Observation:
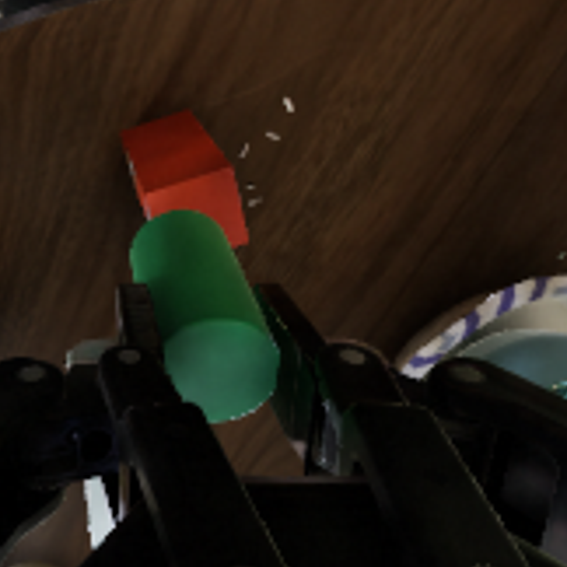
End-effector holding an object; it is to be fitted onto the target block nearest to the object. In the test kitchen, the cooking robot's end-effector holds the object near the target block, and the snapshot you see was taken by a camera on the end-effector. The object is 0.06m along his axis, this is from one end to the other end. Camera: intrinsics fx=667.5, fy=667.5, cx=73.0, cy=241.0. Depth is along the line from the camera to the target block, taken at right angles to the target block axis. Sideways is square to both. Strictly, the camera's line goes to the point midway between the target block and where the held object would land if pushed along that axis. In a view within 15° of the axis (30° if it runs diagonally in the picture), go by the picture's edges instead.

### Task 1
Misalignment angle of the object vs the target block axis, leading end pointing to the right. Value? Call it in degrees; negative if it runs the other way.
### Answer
3
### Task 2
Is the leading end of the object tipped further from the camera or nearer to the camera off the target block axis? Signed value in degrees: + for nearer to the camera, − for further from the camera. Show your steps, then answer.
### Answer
Leading end at (178, 251)
50 mm back along its center line: (208, 351)
If it were straight, that would be at (224, 354)
The difference has a component of 9.2 px nearer to the camera
At about 3.37 px/mm, that's 9.2 / 3.37 = 2.7 mm
Its tail end leans asin(2.7 / 50) = 3° that way, so its leading end points further from the camera
Final answer: -3
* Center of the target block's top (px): (198, 219)
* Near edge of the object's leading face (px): (159, 212)
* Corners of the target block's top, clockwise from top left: (143, 194), (233, 165), (249, 243), (165, 269)
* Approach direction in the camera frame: [-0.07, -0.47, 0.88]
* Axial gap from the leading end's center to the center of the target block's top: 17.2 mm
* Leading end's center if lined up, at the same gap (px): (211, 244)
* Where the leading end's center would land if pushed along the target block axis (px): (167, 226)
